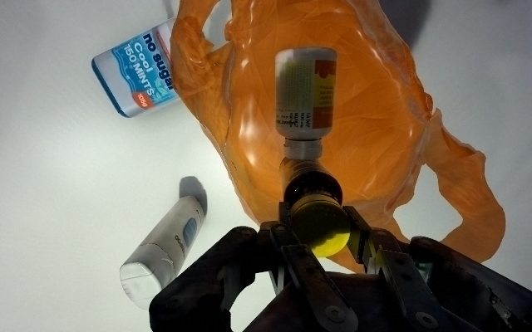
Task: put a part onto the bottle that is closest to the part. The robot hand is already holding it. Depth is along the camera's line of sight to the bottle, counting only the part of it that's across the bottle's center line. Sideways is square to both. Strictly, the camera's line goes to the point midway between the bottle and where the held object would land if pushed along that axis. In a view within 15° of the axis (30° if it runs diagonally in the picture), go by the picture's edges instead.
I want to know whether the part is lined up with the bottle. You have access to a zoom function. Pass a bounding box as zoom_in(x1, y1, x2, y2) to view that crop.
zoom_in(270, 140, 380, 250)
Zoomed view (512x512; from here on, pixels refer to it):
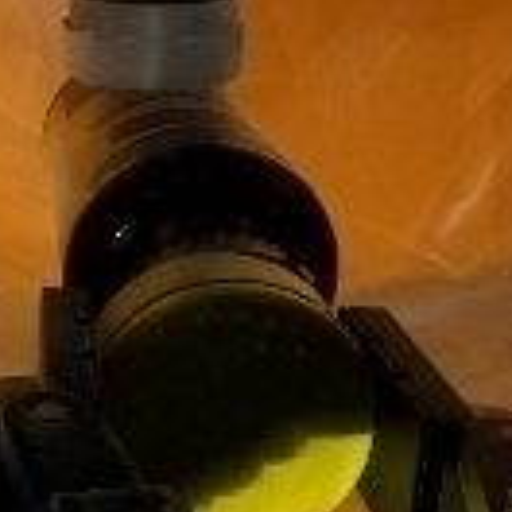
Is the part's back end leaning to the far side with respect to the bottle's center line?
no
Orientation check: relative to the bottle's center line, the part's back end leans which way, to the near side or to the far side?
near side
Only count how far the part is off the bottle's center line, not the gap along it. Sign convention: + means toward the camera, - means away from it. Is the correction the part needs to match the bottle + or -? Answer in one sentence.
The correction is -.
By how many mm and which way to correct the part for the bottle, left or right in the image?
4 mm right
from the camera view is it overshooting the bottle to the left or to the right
to the left
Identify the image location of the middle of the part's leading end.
(212, 376)
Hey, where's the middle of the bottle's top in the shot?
(231, 345)
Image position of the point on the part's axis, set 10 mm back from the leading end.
(225, 411)
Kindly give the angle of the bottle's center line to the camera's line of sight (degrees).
32°
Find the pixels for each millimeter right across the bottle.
6.4
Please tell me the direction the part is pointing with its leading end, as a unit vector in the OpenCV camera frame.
[0.03, -0.25, 0.97]
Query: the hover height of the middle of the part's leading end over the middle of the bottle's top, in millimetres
9 mm
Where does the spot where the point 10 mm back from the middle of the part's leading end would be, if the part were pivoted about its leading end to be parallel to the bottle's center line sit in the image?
(227, 414)
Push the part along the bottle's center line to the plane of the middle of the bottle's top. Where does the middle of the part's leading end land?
(200, 344)
